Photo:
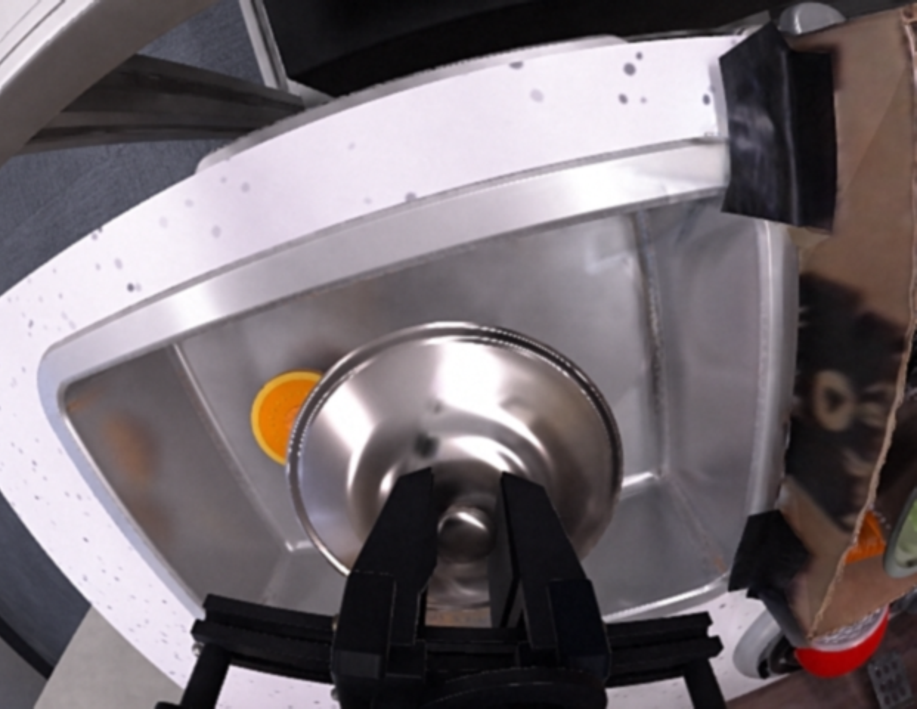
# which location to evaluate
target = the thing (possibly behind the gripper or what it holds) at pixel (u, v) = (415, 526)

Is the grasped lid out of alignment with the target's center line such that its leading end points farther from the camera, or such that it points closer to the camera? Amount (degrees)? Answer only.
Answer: farther, 9°
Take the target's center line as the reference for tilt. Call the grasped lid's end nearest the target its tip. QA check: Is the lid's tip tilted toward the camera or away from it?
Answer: The tip is tilted 9° away from the camera.
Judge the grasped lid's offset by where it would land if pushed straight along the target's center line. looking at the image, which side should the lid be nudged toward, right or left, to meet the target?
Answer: left
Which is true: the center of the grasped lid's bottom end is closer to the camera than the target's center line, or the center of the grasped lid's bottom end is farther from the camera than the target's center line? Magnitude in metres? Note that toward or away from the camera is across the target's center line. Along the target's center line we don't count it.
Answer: closer, 0.0241 m
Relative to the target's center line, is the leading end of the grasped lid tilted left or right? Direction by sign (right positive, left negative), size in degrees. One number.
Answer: 0
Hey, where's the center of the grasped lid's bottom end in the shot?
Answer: (454, 488)
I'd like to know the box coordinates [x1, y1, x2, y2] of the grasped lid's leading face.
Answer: [302, 337, 606, 596]
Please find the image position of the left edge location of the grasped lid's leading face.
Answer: (303, 476)
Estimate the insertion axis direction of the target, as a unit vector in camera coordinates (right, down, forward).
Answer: [0.02, -0.41, 0.91]
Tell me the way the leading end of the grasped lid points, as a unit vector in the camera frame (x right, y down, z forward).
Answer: [0.01, -0.27, 0.96]
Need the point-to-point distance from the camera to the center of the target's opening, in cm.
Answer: 14.5 cm
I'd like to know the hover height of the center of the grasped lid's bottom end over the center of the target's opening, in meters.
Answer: 0.0088 m
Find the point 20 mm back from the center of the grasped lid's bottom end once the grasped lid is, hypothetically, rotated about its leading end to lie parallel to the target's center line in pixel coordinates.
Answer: (454, 545)
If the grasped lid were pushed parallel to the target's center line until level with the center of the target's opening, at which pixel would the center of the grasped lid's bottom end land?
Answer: (455, 467)
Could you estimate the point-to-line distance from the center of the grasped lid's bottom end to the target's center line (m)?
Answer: 0.0263 m
